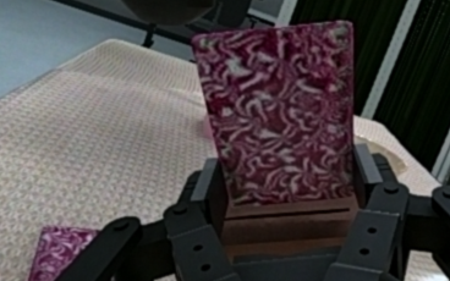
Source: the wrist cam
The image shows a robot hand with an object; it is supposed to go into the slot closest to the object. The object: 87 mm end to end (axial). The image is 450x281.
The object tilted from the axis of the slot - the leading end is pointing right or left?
Right
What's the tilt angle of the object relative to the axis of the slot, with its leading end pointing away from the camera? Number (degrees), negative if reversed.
-8
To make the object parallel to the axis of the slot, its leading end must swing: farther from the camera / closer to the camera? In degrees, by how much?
Farther, 8°
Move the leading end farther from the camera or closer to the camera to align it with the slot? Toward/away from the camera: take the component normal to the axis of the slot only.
Closer
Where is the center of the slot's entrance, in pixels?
x=287, y=214
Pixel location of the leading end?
x=292, y=202
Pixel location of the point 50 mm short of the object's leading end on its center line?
x=281, y=113
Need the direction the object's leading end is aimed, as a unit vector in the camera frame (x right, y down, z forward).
[0.07, 0.84, 0.53]
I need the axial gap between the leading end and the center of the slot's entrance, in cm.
0.6 cm
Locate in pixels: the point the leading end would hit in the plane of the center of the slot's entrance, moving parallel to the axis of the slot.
x=292, y=210
